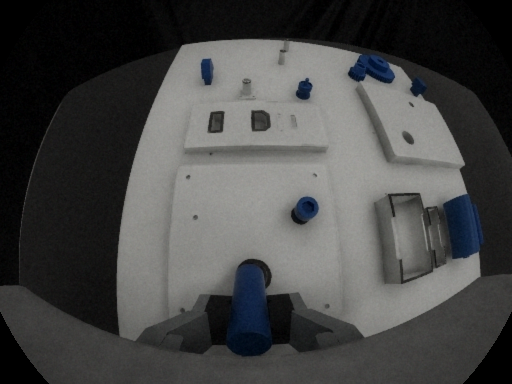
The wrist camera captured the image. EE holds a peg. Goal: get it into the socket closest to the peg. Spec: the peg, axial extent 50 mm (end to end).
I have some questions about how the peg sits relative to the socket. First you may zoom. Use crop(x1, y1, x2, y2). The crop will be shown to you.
crop(180, 170, 390, 380)
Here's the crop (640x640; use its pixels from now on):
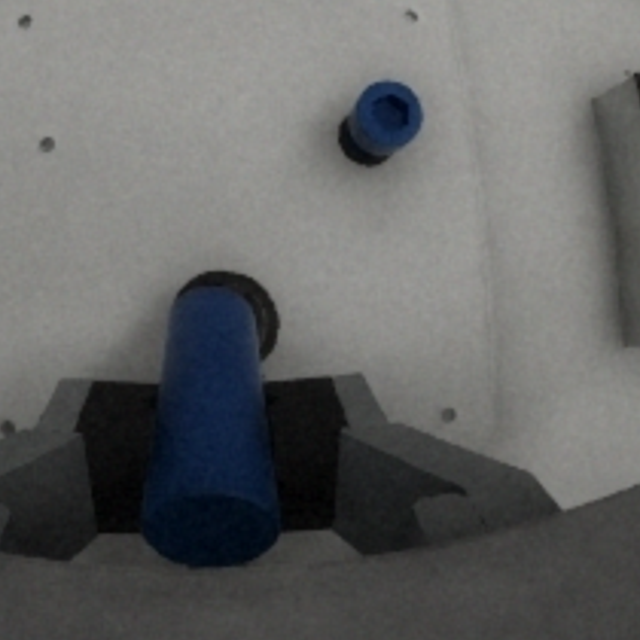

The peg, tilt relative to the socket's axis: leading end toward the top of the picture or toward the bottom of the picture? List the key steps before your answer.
Leading end at (210,322)
30 mm back along its center line: (210,428)
If it were straight, that would be at (208,333)
The difference has a component of 98.8 px toward the bottom of the picture
At about 6.9 px/mm, that's 98.8 / 6.9 = 14.3 mm
Its rear end leans asin(14.3 / 30) = 28° that way, so its leading end points toward the top of the picture
=> up

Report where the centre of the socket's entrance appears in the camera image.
(223,325)

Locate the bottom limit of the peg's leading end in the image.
(210,357)

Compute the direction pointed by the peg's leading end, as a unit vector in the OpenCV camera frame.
[-0.03, -0.12, 0.99]

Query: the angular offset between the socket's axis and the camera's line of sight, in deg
3 deg

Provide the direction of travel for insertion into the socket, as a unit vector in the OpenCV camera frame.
[-0.03, 0.37, 0.93]

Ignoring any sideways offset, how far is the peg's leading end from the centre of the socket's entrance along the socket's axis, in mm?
Can't tell exactly from nearly end-on: probably 5 to 18 mm. A side view would help.

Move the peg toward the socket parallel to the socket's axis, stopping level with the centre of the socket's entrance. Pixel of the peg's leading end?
(211,320)

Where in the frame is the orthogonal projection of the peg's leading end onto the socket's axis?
(224,327)
